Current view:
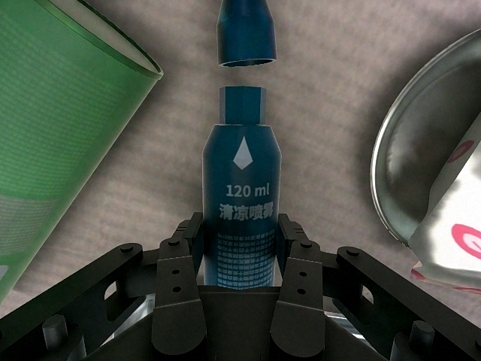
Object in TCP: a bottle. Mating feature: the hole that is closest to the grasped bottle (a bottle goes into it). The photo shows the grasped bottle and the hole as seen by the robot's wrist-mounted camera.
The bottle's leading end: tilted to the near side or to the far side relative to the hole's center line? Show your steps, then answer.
If it were straight, the bottle would be seen about 89° from end-on
It's seen about 84° from end-on
Its tail end leans 89 - 84 = 5° to the near side, so its leading end points to the far side
Answer: far side
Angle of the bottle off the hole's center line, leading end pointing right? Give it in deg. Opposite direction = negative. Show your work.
Leading end at (243, 88)
50 mm back along its center line: (241, 184)
If it were straight, that would be at (249, 182)
The difference has a component of 8.7 px left
At about 1.79 px/mm, that's 8.7 / 1.79 = 4.9 mm
Its tail end leans asin(4.9 / 50) = 6° that way, so its leading end points right
Answer: +6
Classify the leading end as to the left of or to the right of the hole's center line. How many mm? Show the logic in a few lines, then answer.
Leading end at (243, 88), hole at (247, 63)
Gap along the axis ≈ 11.7 mm
Pushed straight in, it lands at (241, 63)
Its miss has a component of 6.4 px left
Scale that way ≈ 2.04 px/mm
Offset = 6.4 / 2.04 = 3.1 mm
Answer: left, 3.1 mm
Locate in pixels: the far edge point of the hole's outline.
(247, 65)
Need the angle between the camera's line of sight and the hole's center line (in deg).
84°
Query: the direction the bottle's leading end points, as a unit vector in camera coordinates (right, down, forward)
[0.02, -0.97, -0.24]
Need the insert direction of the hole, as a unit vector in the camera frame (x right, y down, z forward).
[-0.08, -0.94, -0.32]
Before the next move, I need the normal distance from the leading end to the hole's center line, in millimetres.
3.7 mm
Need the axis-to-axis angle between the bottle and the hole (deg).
8°
